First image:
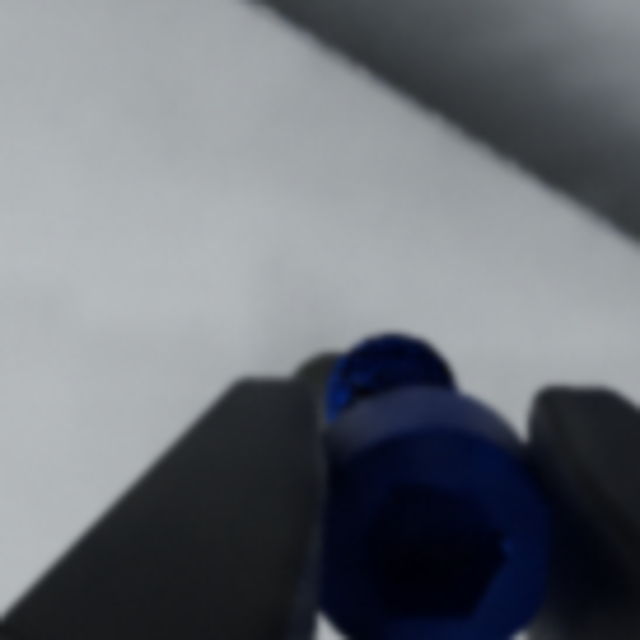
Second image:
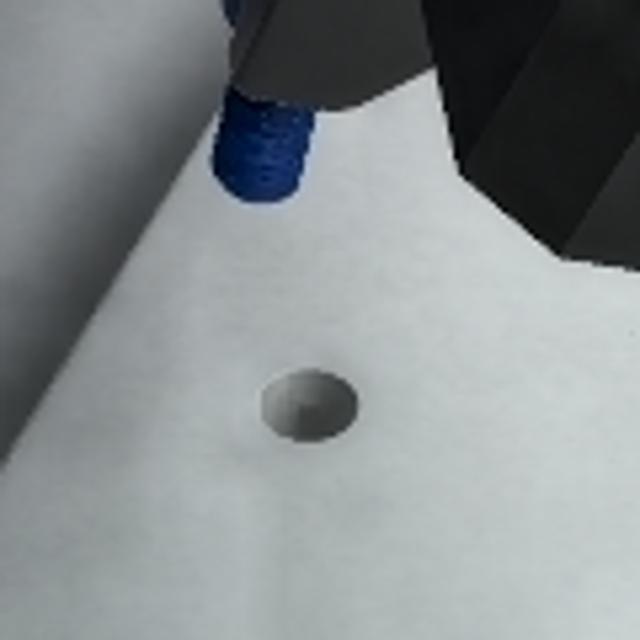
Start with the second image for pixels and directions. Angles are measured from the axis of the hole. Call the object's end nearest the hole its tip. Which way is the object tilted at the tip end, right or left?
Left
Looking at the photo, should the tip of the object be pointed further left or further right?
It should be pointed further right.
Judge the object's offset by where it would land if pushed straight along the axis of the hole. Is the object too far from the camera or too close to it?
Too close to the camera, by 2.2 mm.
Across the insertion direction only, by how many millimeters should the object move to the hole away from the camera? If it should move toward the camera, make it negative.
+2.2 mm
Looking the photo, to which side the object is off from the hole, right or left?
Left
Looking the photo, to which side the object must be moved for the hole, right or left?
Right
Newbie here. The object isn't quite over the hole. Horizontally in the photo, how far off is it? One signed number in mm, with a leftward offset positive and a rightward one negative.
+5.1 mm
